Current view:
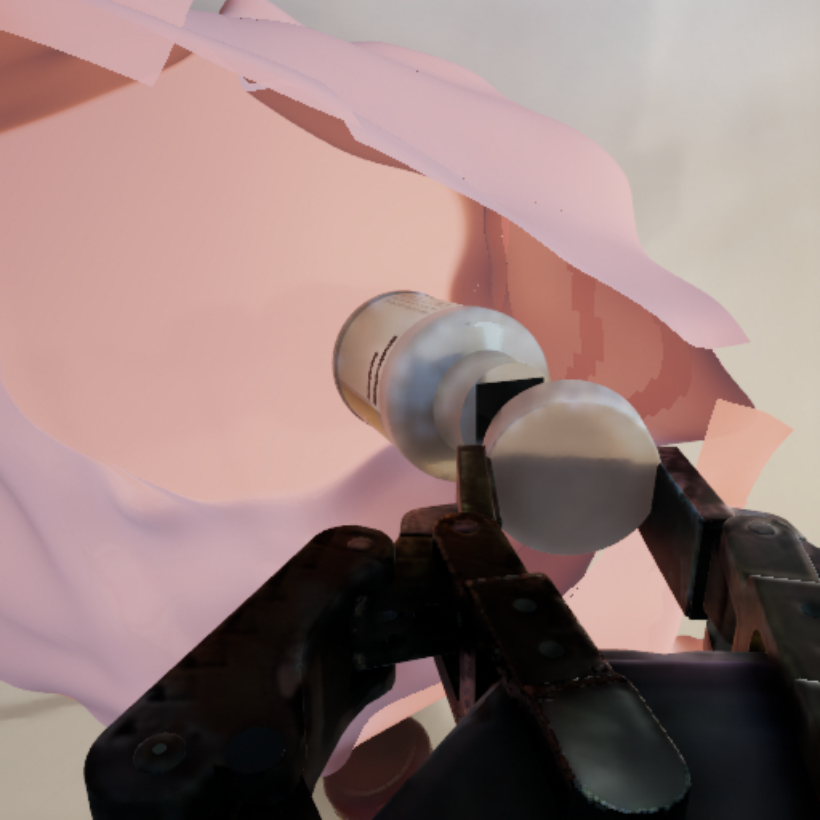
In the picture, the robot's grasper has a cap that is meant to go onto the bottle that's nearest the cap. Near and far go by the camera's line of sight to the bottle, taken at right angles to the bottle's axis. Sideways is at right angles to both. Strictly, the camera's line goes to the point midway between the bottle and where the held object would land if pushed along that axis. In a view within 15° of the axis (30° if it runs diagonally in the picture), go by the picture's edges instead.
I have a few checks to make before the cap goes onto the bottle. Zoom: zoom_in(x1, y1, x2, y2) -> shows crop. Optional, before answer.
zoom_in(340, 260, 690, 610)
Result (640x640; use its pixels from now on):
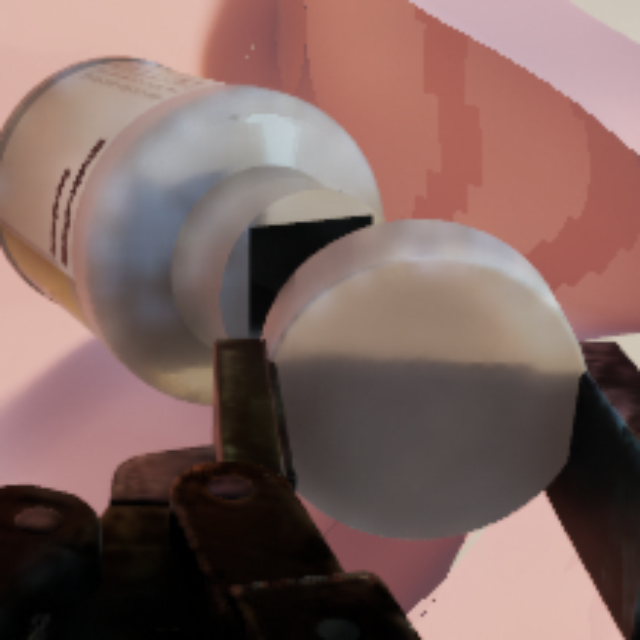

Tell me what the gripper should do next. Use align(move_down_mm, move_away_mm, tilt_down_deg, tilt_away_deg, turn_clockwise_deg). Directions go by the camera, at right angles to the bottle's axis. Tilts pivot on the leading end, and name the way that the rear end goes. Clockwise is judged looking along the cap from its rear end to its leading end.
align(-2.8, 2.7, -20, 19, 0)
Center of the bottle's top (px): [312, 287]
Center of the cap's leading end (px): [410, 360]
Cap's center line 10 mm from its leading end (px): [420, 397]
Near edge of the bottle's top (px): [233, 247]
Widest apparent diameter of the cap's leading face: 307 px
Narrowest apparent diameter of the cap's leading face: 268 px
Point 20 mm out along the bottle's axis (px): [382, 323]
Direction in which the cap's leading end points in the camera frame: [0.08, -0.39, 0.92]
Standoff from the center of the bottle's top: 33 mm
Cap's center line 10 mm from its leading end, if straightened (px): [456, 384]
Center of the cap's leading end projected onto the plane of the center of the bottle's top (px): [290, 297]
